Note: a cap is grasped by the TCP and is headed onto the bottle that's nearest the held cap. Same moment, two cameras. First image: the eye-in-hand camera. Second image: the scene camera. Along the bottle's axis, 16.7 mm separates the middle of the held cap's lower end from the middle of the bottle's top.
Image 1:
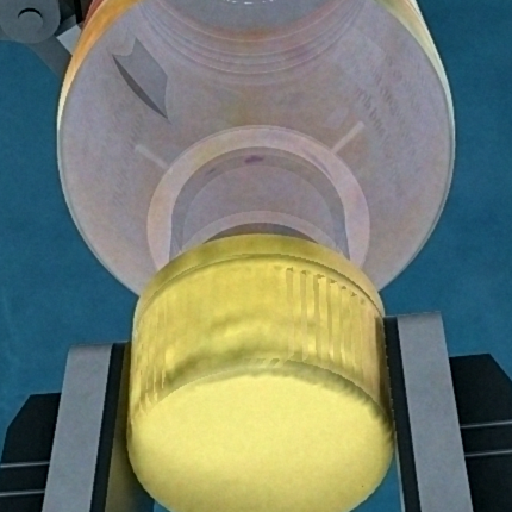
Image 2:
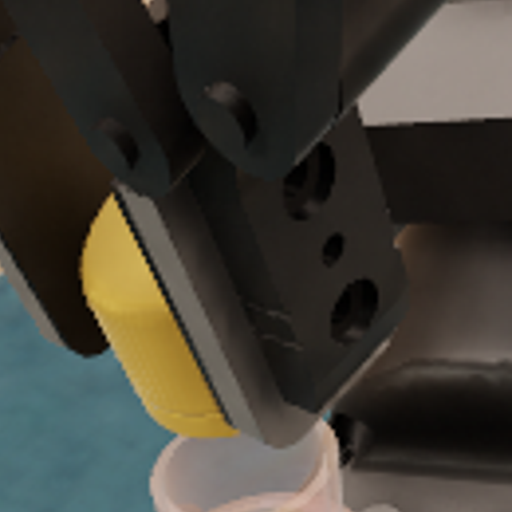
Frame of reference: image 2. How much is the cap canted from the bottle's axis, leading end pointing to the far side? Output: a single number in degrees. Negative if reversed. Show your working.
If it were straight, the cap would be seen about 57° from end-on
It's seen about 50° from end-on
Its tail end leans 57 - 50 = 7° to the near side, so its leading end points to the far side
Answer: 7
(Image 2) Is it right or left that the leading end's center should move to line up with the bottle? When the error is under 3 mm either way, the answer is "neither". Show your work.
Leading end at (252, 338), bottle at (242, 464)
Gap along the axis ≈ 16.7 mm
Pushed straight on, it lands at (268, 446)
Its miss has a component of 29.5 px right
Scale that way ≈ 7.62 px/mm
Offset = 29.5 / 7.62 = 3.9 mm
Answer: left
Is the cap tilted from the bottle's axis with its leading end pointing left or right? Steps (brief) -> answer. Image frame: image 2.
Leading end at (252, 338)
10 mm back along its center line: (224, 278)
If it were straight, that would be at (240, 264)
The difference has a component of 18.1 px left
At about 8.69 px/mm, that's 18.1 / 8.69 = 2.1 mm
Its tail end leans asin(2.1 / 10) = 12° that way, so its leading end points right
Answer: right
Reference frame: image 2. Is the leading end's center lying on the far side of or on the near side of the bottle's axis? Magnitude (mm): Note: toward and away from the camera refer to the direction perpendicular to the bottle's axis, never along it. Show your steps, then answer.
Image 2: leading end at (252, 338), bottle at (242, 464)
Image 1: leading end at (259, 329), bottle at (260, 296)
Let g be the gap along the axis, d the offset away from image 2's camera, and s the offset to the right in image 2
s ≈ 3.9 mm
In image 2 it looks 14.6 mm out along the axis: 0.79 g + 0.62 d - 0.01 s = 14.6
In image 1 it looks -0.1 mm across the axis (right is positive): -0.87 d + 0.5 s = -0.1
Solving: g = 16.7 mm, d = 2.4 mm
Answer: far side, 2.4 mm
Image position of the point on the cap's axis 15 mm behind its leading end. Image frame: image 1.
(260, 422)
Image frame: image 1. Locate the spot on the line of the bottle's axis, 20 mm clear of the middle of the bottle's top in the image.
(260, 376)
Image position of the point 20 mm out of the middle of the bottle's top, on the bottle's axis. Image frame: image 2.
(218, 334)
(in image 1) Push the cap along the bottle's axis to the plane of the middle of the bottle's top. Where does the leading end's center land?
(259, 266)
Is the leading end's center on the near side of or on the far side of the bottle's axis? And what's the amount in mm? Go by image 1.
near side, 4.5 mm
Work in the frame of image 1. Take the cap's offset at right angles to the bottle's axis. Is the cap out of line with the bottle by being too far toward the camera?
Yes
